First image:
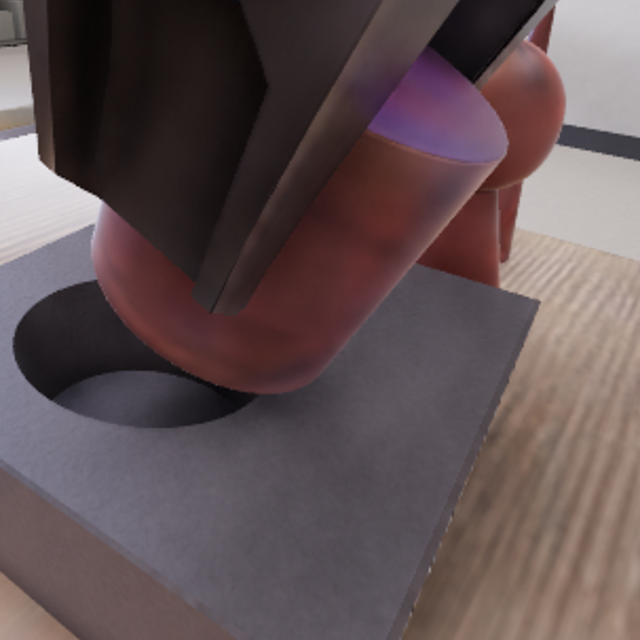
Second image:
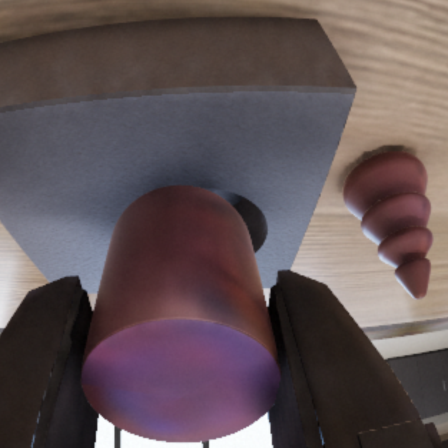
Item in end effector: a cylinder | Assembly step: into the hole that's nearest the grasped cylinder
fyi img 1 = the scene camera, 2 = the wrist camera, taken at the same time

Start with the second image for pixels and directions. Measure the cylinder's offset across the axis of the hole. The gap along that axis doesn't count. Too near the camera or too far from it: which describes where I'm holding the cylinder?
Too near the camera.
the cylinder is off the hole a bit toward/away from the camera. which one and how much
toward, 11 mm
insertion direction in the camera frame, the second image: [-0.01, -0.84, 0.54]
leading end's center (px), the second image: (181, 257)
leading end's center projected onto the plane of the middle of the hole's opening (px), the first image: (210, 348)
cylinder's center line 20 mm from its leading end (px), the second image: (180, 314)
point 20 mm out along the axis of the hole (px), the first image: (138, 231)
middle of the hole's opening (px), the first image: (142, 338)
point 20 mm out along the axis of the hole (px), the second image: (201, 302)
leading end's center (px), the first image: (212, 287)
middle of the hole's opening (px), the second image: (199, 238)
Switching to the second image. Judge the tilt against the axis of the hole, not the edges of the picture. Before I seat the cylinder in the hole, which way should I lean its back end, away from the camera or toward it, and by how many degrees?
Away from the camera, by 24 degrees.
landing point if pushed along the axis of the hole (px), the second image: (180, 218)
